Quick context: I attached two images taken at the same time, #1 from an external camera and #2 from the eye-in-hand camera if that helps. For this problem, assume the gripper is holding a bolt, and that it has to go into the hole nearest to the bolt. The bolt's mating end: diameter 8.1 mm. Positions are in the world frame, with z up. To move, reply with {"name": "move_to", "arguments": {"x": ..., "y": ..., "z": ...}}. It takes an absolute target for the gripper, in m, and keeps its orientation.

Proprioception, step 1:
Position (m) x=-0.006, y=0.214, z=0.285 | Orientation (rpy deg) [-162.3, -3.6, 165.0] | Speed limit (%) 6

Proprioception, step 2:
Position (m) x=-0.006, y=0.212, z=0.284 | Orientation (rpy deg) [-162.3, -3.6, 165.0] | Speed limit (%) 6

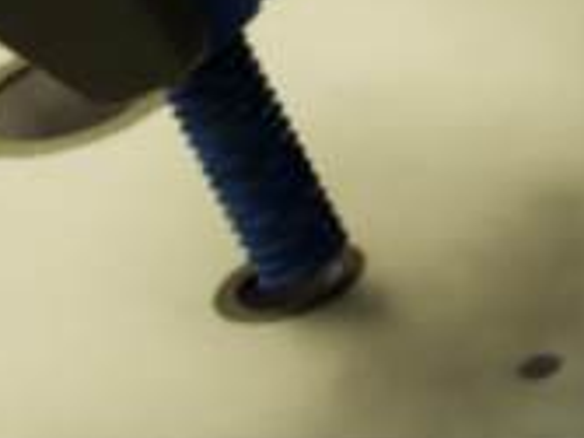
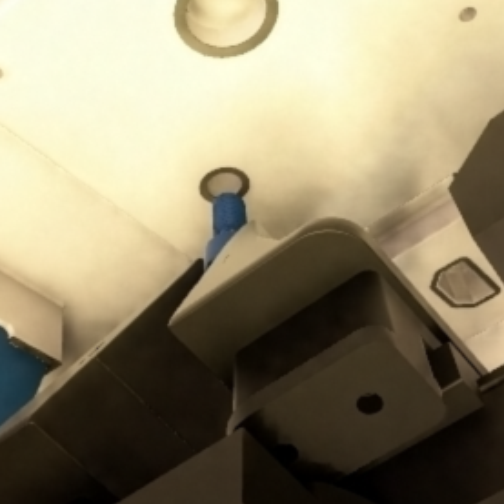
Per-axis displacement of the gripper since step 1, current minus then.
x=0.000, y=-0.002, z=-0.001

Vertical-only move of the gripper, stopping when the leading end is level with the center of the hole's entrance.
{"name": "move_to", "arguments": {"x": -0.006, "y": 0.212, "z": 0.281}}

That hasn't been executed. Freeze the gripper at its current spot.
{"name": "move_to", "arguments": {"x": -0.006, "y": 0.212, "z": 0.284}}

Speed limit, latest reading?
6%
